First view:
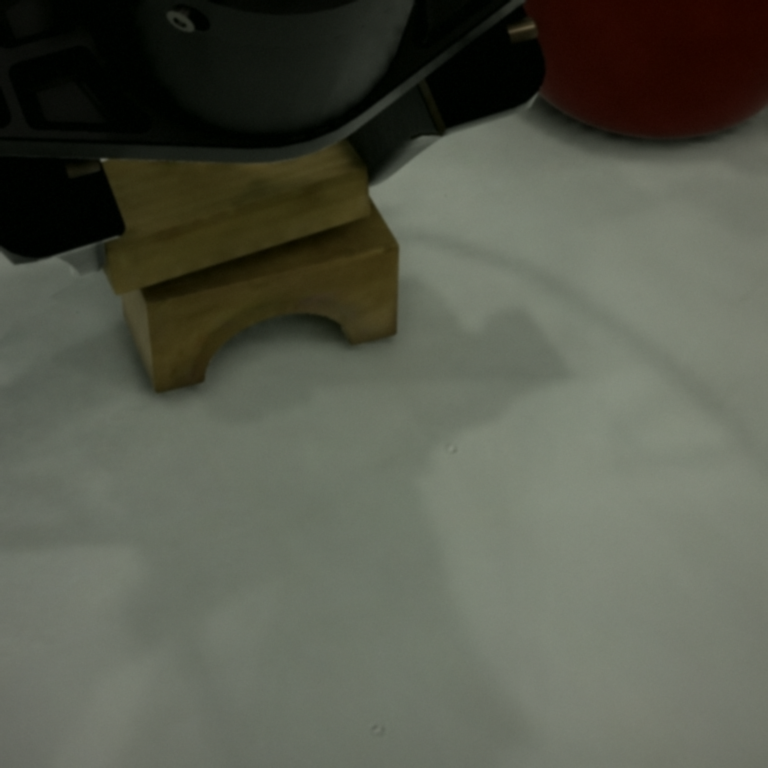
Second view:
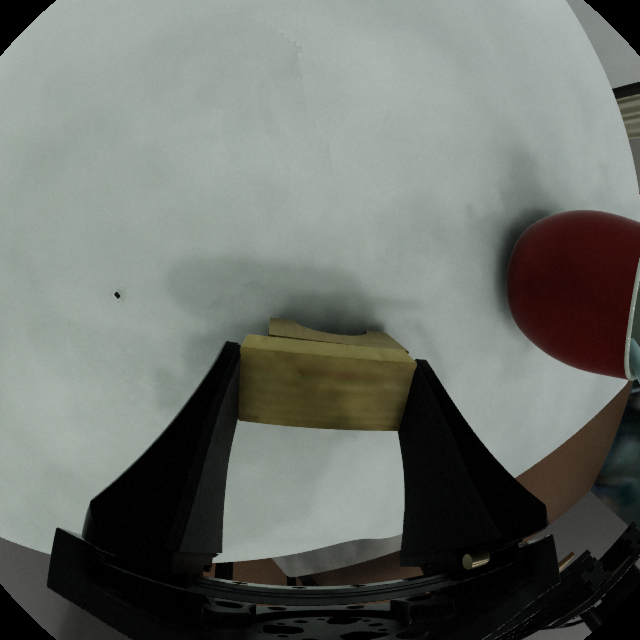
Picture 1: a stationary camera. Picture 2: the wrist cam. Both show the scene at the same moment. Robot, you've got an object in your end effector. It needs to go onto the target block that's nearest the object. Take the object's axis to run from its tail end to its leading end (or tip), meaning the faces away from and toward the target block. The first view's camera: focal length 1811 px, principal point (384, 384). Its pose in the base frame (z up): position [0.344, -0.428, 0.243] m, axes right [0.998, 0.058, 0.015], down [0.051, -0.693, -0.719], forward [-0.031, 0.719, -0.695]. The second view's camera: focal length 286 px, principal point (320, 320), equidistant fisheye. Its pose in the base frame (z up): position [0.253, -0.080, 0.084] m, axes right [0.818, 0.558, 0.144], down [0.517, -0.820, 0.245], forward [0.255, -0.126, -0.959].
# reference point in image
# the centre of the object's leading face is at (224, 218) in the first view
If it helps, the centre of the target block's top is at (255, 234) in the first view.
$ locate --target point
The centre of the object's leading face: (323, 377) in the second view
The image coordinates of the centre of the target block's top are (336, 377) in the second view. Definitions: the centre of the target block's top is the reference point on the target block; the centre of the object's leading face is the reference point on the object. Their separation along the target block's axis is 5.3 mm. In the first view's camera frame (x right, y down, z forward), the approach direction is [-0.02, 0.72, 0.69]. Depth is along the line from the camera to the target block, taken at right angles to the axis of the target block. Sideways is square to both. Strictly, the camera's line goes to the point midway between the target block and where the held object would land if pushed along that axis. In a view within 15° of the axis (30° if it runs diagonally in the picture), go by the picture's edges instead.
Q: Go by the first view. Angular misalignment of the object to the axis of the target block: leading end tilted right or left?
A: right
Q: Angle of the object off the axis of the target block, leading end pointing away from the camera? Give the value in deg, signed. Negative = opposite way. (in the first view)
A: 1
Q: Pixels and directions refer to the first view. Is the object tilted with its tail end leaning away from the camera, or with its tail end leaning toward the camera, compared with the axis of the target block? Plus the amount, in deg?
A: toward, 1°
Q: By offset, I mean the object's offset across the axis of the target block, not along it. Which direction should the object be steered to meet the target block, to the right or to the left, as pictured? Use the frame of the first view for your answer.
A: It should be steered to the right.
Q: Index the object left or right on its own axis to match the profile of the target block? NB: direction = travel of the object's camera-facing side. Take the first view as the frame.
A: left
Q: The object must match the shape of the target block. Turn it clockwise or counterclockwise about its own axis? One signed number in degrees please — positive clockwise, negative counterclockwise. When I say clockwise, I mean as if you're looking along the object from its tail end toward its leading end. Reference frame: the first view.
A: 3
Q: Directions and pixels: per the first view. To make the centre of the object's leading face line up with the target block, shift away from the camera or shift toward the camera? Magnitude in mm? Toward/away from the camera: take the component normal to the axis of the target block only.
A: 0 mm
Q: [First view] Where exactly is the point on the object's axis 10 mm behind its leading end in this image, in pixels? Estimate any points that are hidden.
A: (219, 183)
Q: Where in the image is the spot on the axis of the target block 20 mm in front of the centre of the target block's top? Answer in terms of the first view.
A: (252, 164)
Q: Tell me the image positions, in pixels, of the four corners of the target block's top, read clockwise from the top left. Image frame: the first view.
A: (111, 224), (356, 170), (401, 245), (145, 304)
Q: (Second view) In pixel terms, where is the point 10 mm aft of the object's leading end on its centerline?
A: (325, 389)
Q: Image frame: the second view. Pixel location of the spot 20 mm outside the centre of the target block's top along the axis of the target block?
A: (348, 401)
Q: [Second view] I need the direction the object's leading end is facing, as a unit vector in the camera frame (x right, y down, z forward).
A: [-0.08, -0.24, 0.97]
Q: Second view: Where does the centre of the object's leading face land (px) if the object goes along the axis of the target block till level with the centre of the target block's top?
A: (321, 371)
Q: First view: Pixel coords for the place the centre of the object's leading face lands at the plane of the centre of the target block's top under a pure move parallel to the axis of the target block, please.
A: (225, 236)
